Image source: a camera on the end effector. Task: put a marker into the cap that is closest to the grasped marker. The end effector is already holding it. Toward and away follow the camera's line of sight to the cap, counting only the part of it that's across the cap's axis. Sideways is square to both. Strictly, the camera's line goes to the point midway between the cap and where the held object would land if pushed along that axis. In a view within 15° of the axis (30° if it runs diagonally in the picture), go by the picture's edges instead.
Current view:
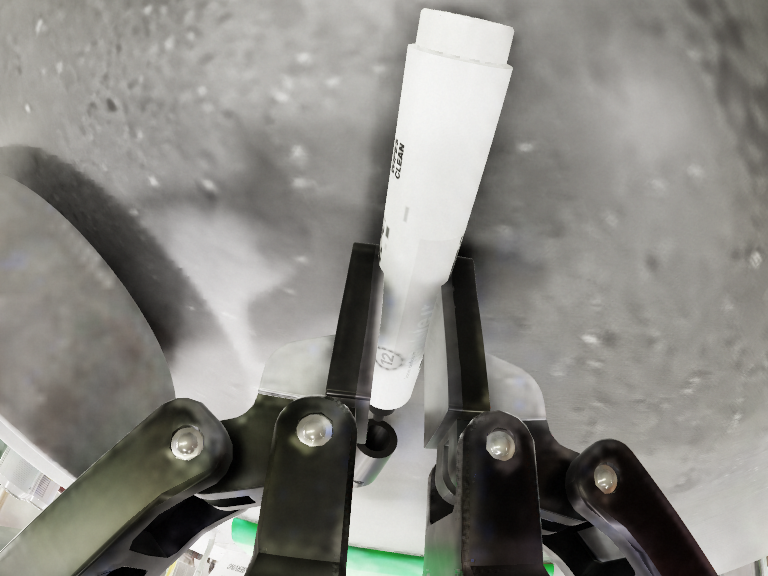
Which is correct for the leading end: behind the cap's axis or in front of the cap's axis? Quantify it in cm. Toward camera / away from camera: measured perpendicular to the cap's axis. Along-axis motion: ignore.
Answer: Behind, 0.11 cm
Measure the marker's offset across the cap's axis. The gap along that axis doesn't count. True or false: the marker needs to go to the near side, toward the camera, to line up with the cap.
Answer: True
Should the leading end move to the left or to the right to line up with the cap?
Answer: Right
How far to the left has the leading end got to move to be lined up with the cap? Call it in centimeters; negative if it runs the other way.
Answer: -0.29
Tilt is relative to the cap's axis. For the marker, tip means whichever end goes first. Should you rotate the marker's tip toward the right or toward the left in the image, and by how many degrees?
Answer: Toward the left, 7°
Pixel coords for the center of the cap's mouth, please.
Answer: (376, 438)
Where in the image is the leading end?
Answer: (377, 419)
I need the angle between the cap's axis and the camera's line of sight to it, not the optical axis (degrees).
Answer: 29 degrees
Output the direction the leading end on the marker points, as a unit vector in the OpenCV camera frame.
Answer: [-0.13, 0.73, 0.67]
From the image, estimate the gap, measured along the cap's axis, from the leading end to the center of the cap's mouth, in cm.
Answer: 1.03 cm
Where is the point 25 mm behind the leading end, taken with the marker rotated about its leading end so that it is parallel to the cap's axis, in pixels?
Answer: (400, 380)
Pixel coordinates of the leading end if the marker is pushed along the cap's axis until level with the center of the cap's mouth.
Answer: (370, 431)
